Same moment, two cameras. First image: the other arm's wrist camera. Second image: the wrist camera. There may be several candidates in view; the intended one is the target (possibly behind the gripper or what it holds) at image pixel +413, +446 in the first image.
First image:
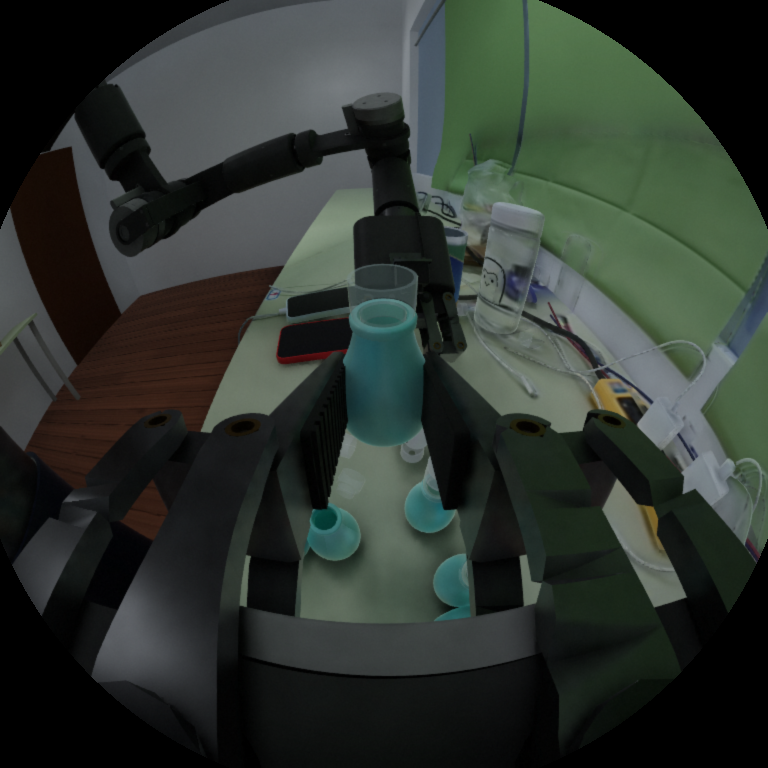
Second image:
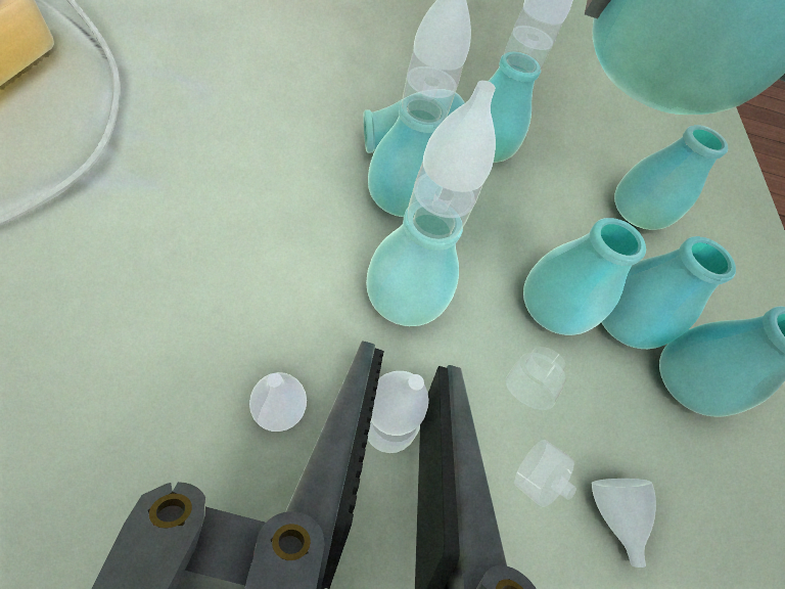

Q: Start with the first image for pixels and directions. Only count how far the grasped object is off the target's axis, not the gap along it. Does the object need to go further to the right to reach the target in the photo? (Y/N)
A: N
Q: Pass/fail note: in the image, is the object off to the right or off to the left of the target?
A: Off to the right
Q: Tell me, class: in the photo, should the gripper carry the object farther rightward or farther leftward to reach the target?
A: It should carry it farther leftward.
